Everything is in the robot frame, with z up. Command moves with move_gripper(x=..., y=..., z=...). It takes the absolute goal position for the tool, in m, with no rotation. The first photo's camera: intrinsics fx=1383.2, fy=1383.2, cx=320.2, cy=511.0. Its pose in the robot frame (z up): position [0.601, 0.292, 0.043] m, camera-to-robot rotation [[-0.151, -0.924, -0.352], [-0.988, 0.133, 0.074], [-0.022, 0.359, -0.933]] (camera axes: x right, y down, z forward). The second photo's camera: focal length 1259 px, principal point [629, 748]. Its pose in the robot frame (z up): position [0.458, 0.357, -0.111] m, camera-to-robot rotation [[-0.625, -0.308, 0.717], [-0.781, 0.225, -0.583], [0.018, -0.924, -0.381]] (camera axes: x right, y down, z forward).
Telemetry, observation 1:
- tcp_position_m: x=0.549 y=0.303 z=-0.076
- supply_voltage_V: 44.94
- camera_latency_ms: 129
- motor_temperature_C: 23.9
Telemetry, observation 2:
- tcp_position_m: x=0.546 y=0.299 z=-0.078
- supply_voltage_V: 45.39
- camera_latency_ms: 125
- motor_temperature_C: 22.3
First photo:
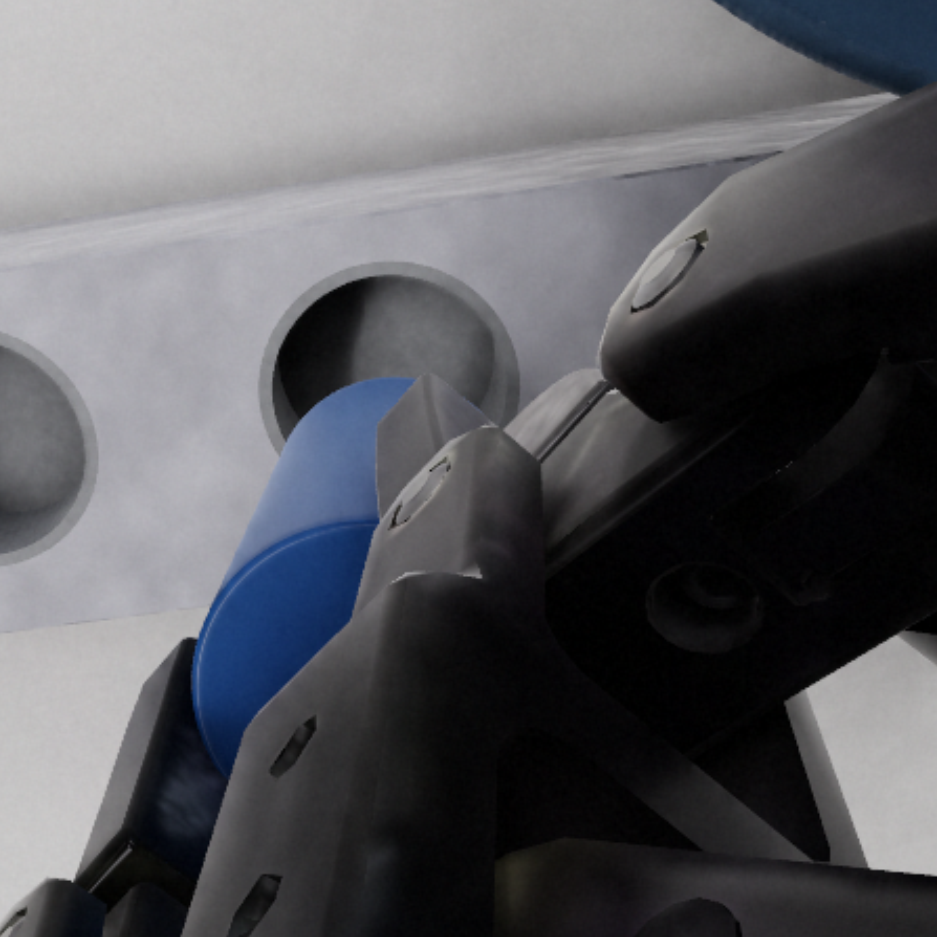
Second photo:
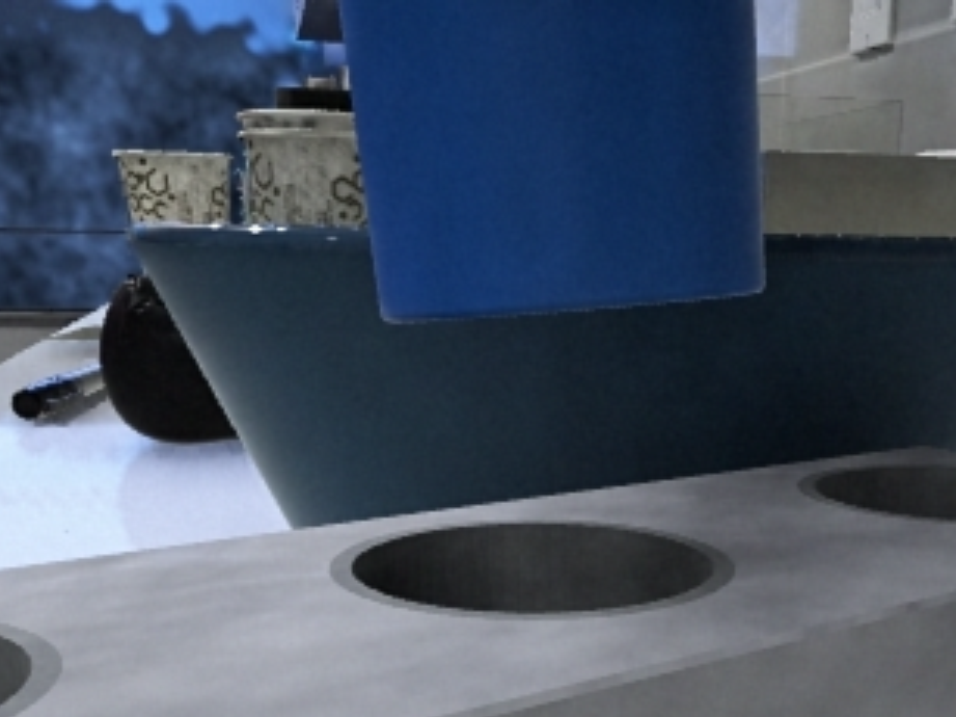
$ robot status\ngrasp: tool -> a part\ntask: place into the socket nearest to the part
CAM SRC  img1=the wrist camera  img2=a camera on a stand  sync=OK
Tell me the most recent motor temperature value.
22.3 C
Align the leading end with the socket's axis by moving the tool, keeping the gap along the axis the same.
move_gripper(x=0.553, y=0.298, z=-0.078)
